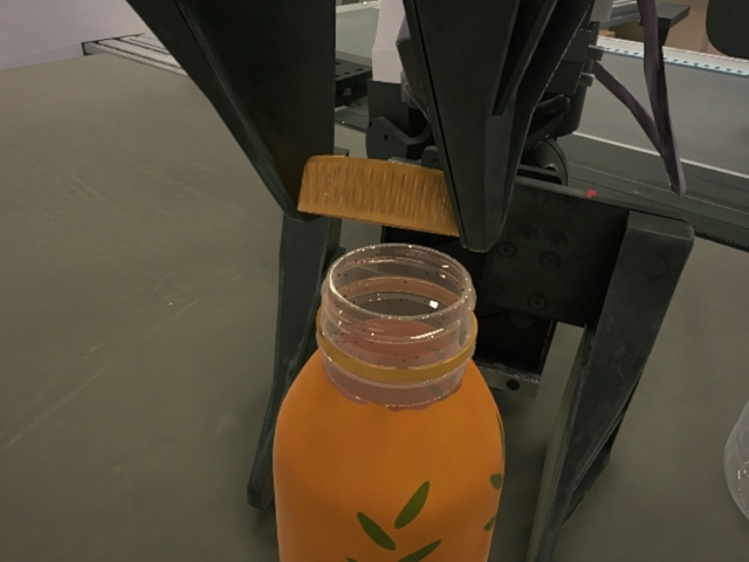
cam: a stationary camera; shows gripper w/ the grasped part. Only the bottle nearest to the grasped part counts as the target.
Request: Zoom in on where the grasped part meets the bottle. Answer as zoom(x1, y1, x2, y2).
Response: zoom(260, 120, 540, 400)
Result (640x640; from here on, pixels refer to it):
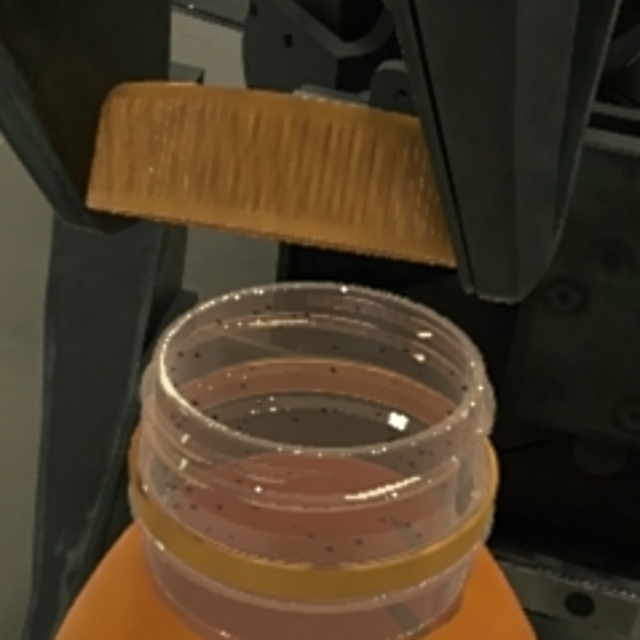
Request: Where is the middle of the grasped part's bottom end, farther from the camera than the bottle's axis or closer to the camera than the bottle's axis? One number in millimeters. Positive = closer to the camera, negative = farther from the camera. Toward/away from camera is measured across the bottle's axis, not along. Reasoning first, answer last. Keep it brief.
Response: Leading end at (289, 238), bottle at (319, 360)
Gap along the axis ≈ 13.5 mm
Pushed straight on, it lands at (283, 354)
Its miss has a component of 4.3 px farther from the camera
Scale that way ≈ 4.98 px/mm
Offset = 4.3 / 4.98 = 0.9 mm
Final answer: -0.9
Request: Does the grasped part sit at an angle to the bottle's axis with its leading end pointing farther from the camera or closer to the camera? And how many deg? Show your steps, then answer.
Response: If it were straight, the grasped part would be seen about 63° from end-on
It's seen about 91° from end-on
Its rear end leans 91 - 63 = 28° farther from the camera, so its leading end points closer to the camera
Final answer: Closer, 28°
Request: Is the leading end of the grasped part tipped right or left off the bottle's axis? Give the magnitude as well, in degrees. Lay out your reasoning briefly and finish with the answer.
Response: Leading end at (289, 238)
10 mm back along its center line: (304, 138)
If it were straight, that would be at (293, 145)
The difference has a component of 10.5 px right
At about 10.28 px/mm, that's 10.5 / 10.28 = 1.0 mm
Its rear end leans asin(1.0 / 10) = 6° that way, so its leading end points left
Final answer: Left, 6°
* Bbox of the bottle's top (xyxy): [153, 282, 483, 455]
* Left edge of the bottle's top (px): (152, 351)
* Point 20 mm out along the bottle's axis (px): (330, 184)
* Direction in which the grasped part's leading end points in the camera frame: [-0.15, 0.99, 0.07]
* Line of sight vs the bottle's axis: 59°
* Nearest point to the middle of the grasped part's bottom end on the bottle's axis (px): (326, 244)
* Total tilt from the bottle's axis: 28°
